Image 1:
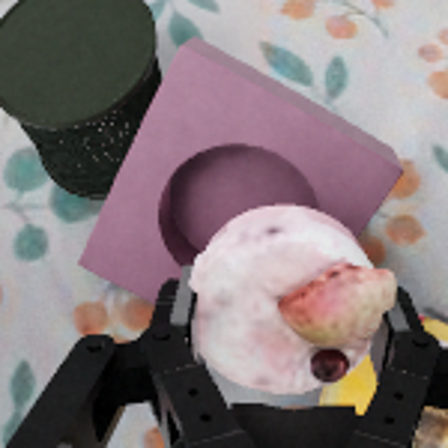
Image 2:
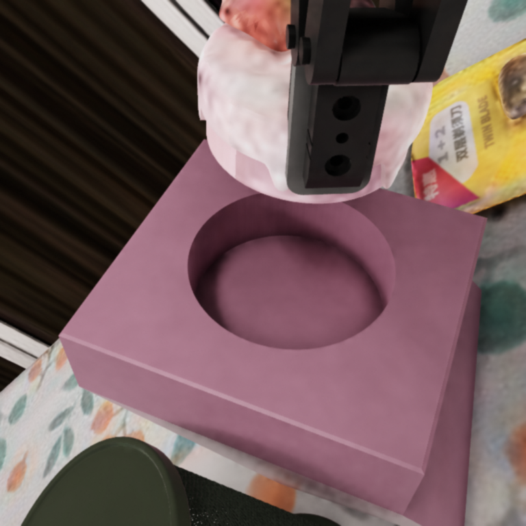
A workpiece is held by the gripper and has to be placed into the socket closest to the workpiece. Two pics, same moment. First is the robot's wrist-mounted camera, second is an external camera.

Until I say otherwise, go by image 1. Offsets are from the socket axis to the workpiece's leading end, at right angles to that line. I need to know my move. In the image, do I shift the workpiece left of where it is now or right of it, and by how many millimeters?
Left of it, 20.5 mm
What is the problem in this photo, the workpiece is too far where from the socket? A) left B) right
B
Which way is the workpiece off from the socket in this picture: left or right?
right
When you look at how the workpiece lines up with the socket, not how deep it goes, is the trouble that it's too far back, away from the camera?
Yes
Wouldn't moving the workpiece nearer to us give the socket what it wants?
Yes
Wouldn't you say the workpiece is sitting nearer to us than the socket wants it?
No
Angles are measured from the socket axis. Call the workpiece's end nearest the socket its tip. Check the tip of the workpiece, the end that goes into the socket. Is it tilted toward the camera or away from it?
Toward the camera
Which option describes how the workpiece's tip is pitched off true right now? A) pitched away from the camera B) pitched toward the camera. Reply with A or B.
B
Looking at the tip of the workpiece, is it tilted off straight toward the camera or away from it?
Toward
